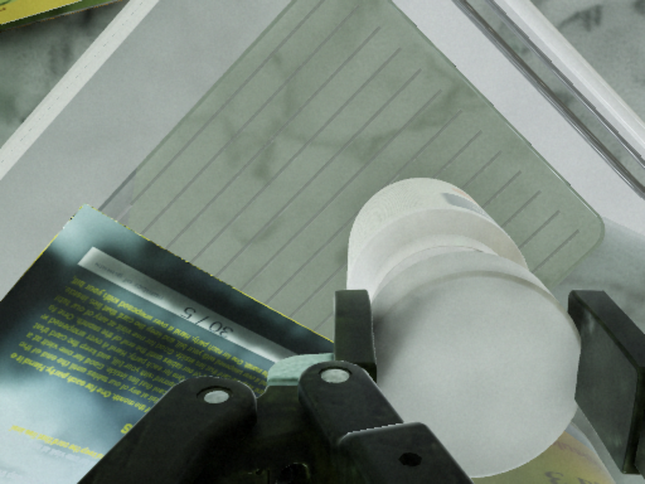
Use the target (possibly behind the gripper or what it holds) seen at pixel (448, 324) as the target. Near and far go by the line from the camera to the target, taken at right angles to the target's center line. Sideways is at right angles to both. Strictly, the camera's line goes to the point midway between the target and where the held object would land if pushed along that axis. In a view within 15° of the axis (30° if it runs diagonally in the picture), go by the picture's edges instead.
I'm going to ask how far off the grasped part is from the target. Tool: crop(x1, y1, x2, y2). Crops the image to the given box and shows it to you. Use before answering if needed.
crop(255, 94, 645, 484)
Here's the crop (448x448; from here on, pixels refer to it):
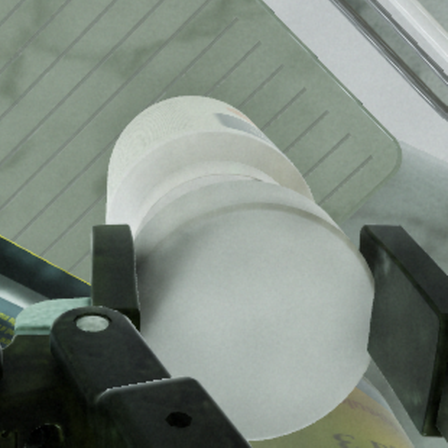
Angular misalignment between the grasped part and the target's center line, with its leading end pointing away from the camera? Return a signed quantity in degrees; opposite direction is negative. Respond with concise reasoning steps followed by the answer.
Leading end at (236, 294)
10 mm back along its center line: (245, 315)
If it were straight, that would be at (243, 312)
The difference has a component of 3.4 px away from the camera
At about 5.09 px/mm, that's 3.4 / 5.09 = 0.7 mm
Its tail end leans asin(0.7 / 10) = 4° that way, so its leading end points towards the camera
Final answer: -4
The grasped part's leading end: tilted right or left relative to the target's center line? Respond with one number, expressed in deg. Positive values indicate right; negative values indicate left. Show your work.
Leading end at (236, 294)
10 mm back along its center line: (245, 315)
If it were straight, that would be at (243, 312)
The difference has a component of 0.8 px right
At about 5.4 px/mm, that's 0.8 / 5.4 = 0.1 mm
Its tail end leans asin(0.1 / 10) = 1° that way, so its leading end points left
Final answer: -1
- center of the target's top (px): (223, 264)
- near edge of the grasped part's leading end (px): (194, 187)
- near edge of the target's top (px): (189, 179)
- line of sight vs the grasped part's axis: 25°
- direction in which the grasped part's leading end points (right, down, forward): [0.00, -0.26, 0.97]
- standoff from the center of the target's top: 18.8 mm
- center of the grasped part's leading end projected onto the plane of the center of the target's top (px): (224, 264)
